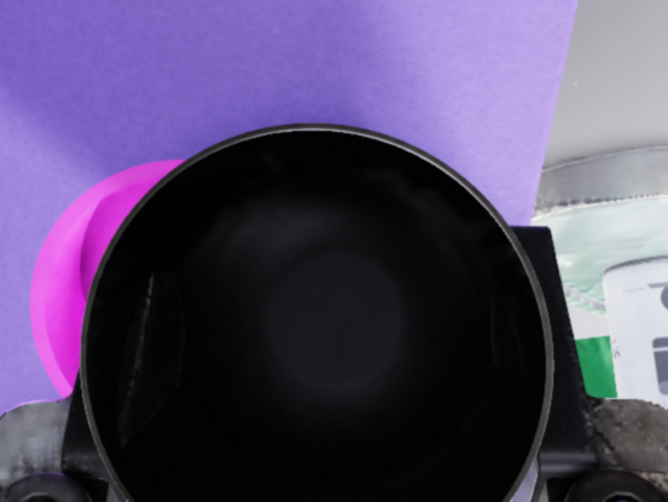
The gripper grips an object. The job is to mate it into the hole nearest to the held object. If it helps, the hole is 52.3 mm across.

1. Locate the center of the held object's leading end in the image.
(335, 315)
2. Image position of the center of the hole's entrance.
(189, 318)
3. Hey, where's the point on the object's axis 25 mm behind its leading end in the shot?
(326, 331)
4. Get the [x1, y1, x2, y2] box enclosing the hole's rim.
[44, 175, 335, 450]
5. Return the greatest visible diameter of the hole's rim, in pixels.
294
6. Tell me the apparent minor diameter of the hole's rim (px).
272
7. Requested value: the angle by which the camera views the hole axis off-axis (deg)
23
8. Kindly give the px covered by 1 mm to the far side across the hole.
5.2
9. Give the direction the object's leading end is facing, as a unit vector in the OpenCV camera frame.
[0.12, 0.02, 0.99]
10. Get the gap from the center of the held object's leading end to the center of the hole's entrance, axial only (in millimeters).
5.9
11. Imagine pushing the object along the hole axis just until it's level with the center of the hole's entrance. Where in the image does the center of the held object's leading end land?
(335, 303)
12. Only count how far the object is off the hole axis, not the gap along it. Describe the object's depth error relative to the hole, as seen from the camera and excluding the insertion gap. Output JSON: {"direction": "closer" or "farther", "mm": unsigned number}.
{"direction": "closer", "mm": 8.7}
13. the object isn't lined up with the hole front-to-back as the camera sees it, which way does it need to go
back, away from the camera
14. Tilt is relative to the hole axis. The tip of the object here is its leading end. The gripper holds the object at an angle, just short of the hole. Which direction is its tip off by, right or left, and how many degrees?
Right, 7 degrees
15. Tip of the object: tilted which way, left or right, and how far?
7° to the right
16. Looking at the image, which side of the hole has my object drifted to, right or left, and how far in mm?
Right, 24.7 mm
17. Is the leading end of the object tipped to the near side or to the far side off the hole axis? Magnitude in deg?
15° to the far side
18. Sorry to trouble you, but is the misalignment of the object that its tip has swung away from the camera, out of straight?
Yes
